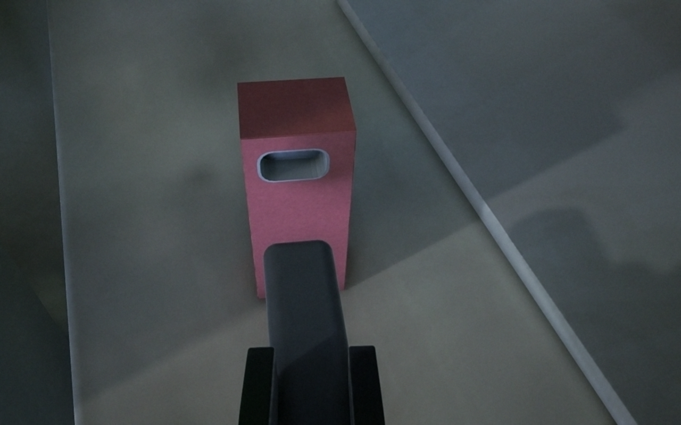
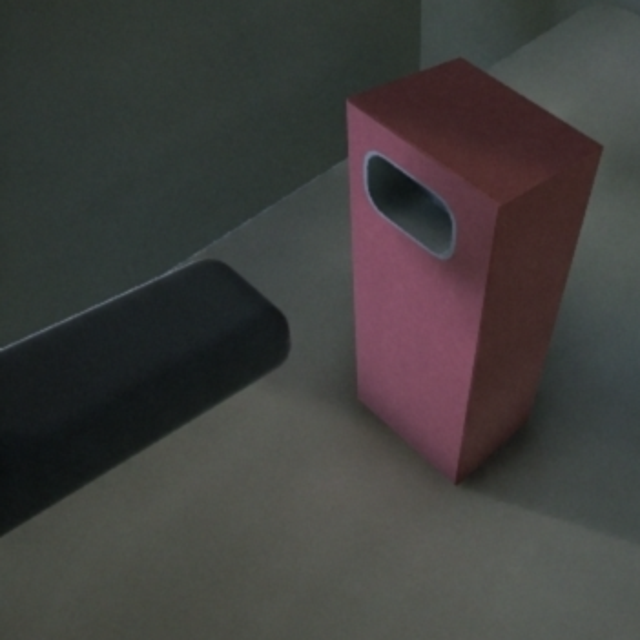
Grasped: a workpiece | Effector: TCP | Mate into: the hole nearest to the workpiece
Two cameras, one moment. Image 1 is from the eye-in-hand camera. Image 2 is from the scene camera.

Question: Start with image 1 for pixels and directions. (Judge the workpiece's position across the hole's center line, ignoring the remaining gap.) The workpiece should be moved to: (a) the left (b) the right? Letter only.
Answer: b
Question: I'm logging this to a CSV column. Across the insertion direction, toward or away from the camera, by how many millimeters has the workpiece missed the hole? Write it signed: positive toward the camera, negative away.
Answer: -7
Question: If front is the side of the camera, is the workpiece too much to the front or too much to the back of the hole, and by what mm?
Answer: Too much to the back, 7 mm.
